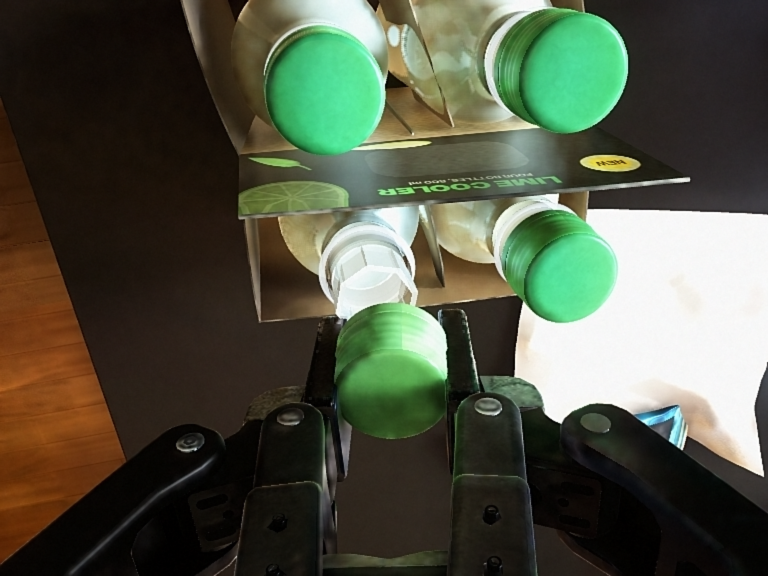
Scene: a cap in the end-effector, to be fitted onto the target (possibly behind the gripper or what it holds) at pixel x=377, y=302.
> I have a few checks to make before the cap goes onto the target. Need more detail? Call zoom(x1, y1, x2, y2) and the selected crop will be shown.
zoom(310, 210, 500, 400)
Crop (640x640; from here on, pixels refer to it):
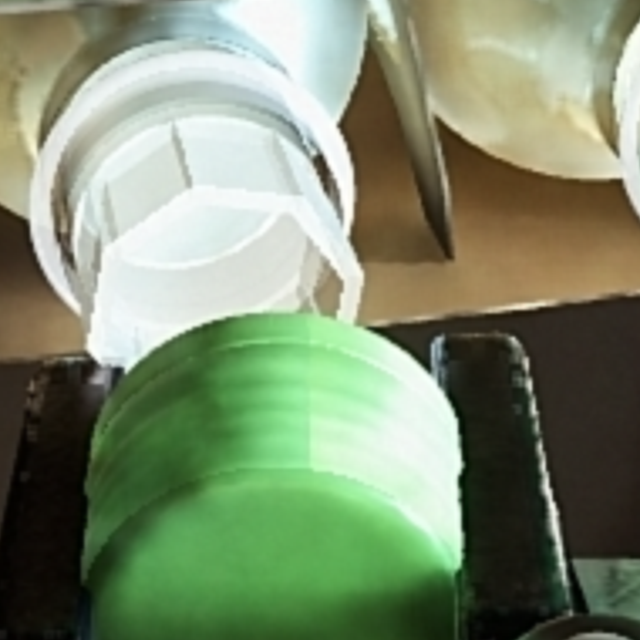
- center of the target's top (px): (225, 311)
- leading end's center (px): (277, 467)
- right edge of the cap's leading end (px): (460, 431)
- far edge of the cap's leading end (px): (322, 607)
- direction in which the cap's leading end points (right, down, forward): [0.02, -0.52, 0.86]
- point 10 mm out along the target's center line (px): (245, 375)
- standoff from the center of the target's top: 12.2 mm
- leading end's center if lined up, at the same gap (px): (250, 390)
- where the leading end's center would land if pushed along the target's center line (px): (251, 384)
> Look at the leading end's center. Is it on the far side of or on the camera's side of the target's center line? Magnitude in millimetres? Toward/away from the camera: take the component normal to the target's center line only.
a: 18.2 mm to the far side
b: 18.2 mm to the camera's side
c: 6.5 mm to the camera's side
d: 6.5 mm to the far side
d
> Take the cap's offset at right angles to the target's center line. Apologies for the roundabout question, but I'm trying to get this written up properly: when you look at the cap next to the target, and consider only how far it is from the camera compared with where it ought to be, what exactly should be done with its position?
Move it closer to the camera
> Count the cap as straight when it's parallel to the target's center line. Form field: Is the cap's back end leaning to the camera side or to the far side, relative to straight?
The back end leans 4° to the far side.
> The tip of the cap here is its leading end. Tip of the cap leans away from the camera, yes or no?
No
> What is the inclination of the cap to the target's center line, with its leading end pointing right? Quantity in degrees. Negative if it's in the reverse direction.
11
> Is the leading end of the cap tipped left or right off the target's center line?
right
